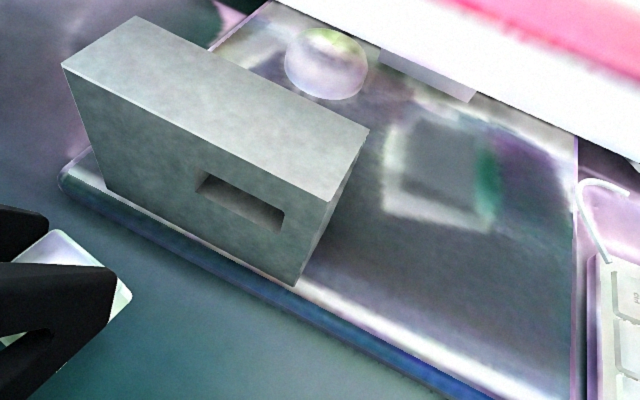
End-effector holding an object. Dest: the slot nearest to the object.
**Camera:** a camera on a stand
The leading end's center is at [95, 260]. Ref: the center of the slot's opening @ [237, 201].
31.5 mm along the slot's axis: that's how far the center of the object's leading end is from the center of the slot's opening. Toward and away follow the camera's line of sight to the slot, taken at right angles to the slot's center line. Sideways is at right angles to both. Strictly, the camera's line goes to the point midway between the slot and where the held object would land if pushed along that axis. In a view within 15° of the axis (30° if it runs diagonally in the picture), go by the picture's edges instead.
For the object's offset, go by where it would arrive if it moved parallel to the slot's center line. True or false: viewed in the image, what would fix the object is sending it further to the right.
True
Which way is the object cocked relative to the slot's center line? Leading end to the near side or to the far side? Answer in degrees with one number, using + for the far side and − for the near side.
-9
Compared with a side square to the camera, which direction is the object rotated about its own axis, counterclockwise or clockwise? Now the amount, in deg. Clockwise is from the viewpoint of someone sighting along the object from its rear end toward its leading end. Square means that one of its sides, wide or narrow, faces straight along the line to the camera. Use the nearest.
counterclockwise, 34 degrees
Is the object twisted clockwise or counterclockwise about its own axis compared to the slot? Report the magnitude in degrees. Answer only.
counterclockwise, 6 degrees
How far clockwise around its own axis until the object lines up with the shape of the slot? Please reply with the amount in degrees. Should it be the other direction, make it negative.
6
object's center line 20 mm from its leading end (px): [19, 326]
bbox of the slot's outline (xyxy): [192, 164, 285, 235]
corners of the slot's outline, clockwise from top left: [192, 164], [285, 212], [279, 235], [194, 191]
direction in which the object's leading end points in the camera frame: [0.58, -0.66, 0.49]
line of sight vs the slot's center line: 60 degrees
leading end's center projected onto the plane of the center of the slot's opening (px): [175, 175]
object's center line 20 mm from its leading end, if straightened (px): [28, 333]
